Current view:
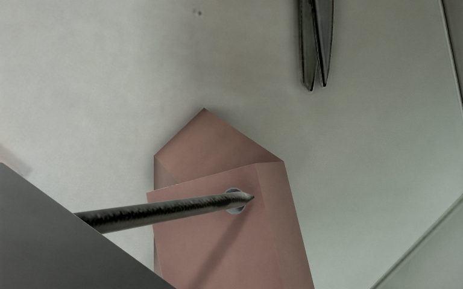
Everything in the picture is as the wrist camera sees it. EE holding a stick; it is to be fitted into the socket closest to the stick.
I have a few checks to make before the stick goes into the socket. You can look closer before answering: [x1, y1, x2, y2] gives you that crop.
[200, 150, 310, 260]
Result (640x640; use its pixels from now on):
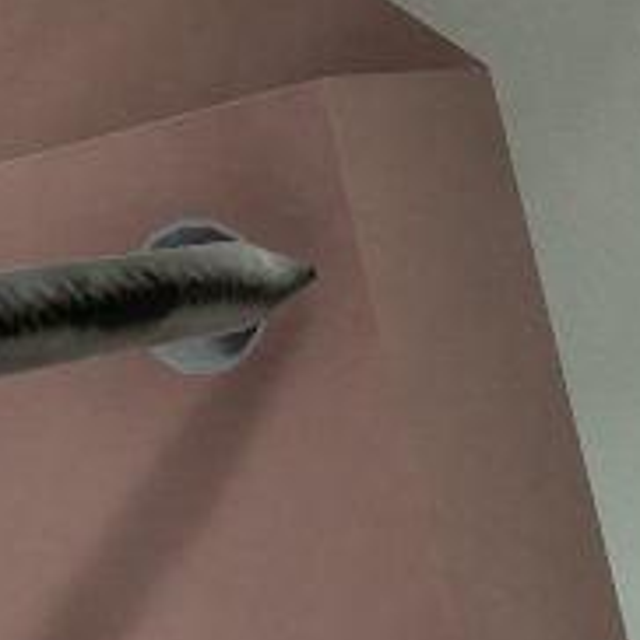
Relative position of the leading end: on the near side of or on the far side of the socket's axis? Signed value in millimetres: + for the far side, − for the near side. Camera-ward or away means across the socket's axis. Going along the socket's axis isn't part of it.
-8.1
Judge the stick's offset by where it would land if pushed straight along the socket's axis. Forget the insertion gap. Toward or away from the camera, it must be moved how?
Away from the camera
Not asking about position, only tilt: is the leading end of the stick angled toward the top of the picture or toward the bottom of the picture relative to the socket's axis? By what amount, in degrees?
1° down
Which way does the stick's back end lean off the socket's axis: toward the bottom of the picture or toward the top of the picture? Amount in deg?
1° up
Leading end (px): [309, 273]
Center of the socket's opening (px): [197, 296]
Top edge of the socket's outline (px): [182, 225]
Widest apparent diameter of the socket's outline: 145 px
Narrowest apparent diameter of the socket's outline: 125 px
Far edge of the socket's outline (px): [136, 309]
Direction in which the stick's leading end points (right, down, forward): [0.48, 0.03, 0.88]
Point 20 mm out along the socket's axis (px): [4, 338]
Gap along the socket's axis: 2.0 mm
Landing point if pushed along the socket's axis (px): [325, 270]
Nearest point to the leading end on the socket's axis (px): [180, 300]
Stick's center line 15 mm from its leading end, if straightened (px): [174, 302]
